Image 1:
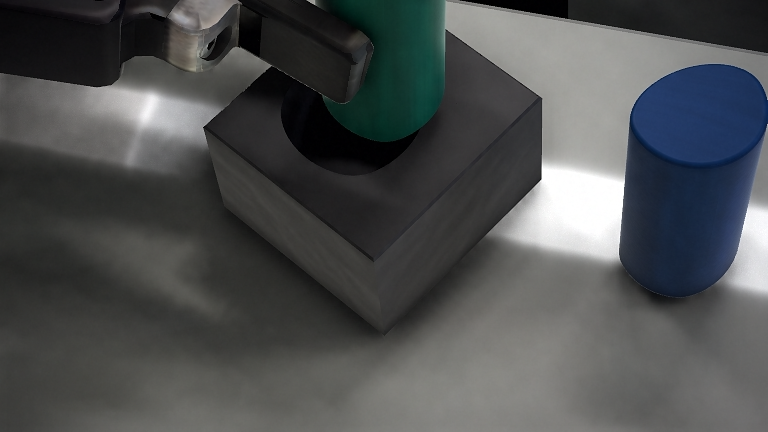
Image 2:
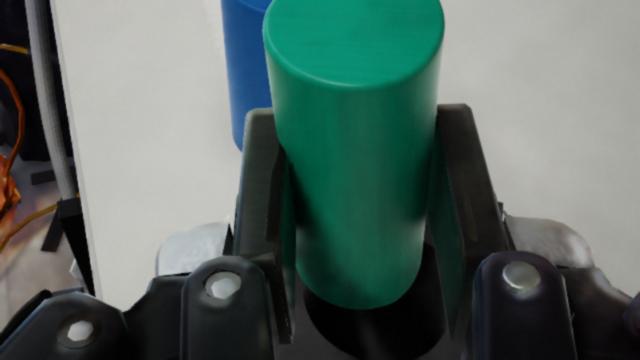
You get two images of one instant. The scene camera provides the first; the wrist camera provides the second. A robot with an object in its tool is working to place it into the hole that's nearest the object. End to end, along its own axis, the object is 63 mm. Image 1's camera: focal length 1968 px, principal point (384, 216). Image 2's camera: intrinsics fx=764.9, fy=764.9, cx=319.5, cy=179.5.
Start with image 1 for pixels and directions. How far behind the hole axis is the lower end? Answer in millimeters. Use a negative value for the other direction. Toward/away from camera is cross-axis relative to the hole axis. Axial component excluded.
0.3
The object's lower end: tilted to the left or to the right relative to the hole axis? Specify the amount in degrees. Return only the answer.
left, 3°
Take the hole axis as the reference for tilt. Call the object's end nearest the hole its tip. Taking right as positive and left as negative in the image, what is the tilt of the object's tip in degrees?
-3°
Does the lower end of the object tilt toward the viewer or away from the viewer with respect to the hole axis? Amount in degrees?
toward, 3°
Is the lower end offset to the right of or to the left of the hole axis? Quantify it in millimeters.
right, 7.3 mm
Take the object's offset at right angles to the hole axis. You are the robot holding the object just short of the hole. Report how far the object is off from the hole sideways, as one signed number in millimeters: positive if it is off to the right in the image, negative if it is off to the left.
+7.3 mm
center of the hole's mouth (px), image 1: (353, 112)
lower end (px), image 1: (383, 92)
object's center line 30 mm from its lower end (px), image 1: (381, 8)
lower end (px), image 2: (359, 253)
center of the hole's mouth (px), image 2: (380, 290)
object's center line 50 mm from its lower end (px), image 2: (355, 82)
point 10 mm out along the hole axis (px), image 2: (384, 265)
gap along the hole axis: 6.0 mm
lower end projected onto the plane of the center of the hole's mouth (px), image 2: (357, 268)
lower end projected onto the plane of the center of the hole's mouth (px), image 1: (384, 107)
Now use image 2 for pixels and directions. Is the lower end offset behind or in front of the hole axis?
behind
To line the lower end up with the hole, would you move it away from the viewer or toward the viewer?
toward
